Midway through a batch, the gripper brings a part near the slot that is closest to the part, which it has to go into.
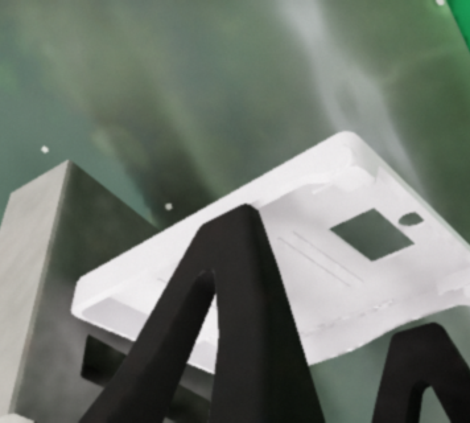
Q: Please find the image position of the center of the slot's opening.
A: (173, 400)
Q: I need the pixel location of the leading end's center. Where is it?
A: (167, 339)
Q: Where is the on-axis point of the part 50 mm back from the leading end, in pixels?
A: (303, 281)
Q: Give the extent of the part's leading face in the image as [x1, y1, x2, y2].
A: [67, 281, 243, 387]
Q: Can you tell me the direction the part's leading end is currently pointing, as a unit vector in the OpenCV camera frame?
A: [-0.77, 0.40, 0.50]
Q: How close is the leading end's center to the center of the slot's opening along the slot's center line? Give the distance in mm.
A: 5 mm
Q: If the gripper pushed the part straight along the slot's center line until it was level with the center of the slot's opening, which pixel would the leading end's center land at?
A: (153, 345)
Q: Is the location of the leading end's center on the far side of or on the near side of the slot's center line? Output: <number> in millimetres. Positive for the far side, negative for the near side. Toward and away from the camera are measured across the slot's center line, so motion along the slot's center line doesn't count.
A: -1
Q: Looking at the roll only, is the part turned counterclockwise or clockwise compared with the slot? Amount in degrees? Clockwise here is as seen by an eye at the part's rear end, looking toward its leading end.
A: counterclockwise, 1.9 deg
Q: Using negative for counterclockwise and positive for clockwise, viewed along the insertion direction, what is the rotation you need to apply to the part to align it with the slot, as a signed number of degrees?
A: +1.9°
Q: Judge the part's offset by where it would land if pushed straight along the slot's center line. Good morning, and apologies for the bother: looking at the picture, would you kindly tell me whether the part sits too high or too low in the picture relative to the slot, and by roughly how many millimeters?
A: Too high, by 17 mm
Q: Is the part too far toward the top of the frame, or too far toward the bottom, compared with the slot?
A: Too far toward the top
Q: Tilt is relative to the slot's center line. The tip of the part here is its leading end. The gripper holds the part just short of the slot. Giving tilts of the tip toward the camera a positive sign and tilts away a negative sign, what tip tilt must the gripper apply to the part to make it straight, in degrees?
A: +9.4°
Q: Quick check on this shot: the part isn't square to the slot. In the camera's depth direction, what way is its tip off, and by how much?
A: Away from the camera, 9.4°
